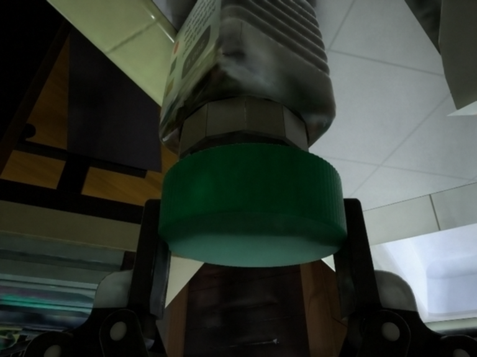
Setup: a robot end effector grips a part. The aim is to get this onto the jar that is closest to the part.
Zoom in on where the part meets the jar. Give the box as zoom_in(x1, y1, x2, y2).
zoom_in(80, 0, 360, 280)
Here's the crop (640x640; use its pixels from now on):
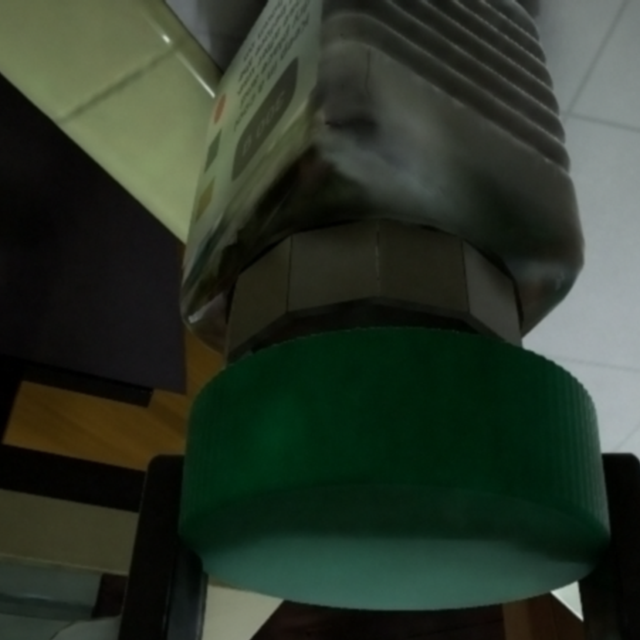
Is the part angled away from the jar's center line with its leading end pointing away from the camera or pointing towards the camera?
Towards
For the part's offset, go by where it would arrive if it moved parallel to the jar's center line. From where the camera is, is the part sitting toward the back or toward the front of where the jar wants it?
front
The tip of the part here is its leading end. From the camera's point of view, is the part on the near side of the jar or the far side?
The near side.
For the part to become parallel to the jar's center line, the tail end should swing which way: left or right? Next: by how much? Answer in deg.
1° right
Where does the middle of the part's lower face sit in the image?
(390, 438)
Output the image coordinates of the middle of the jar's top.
(374, 403)
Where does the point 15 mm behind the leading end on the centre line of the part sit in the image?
(391, 522)
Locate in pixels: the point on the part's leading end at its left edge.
(193, 439)
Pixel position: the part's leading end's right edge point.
(591, 436)
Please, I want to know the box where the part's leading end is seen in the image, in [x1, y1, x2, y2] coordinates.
[189, 325, 596, 509]
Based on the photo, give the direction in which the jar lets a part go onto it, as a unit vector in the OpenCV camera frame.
[0.00, -0.82, 0.57]
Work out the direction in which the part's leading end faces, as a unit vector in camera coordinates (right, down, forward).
[0.01, -0.88, 0.48]
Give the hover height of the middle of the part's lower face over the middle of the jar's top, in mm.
15.8
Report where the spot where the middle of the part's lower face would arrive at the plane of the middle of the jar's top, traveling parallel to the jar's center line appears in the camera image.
(388, 363)
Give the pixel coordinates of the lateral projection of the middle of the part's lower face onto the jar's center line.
(375, 475)
